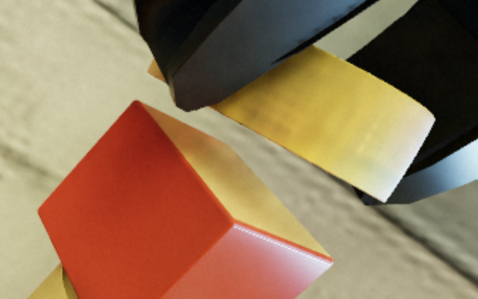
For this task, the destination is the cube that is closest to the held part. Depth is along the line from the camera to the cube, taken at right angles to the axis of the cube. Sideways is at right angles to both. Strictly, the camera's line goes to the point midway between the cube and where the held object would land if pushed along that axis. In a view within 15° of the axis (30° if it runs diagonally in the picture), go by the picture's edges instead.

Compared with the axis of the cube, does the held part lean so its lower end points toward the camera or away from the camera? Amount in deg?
Toward, 9°
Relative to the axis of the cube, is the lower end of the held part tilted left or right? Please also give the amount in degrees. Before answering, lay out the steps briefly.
Lower end at (255, 131)
10 mm back along its center line: (284, 81)
If it were straight, that would be at (296, 89)
The difference has a component of 14.3 px left
At about 6.56 px/mm, that's 14.3 / 6.56 = 2.2 mm
Its upper end leans asin(2.2 / 10) = 13° that way, so its lower end points right
=> Right, 13°
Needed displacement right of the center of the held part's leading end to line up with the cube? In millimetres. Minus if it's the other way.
2.1
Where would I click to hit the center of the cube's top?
(231, 175)
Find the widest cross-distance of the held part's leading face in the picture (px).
271 px
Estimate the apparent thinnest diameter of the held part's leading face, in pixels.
3 px
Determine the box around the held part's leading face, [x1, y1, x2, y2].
[146, 72, 384, 202]
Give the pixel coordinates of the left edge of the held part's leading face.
(147, 73)
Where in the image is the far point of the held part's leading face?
(259, 134)
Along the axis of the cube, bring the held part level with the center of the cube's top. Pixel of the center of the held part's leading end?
(221, 165)
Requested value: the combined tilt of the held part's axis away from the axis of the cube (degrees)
15°
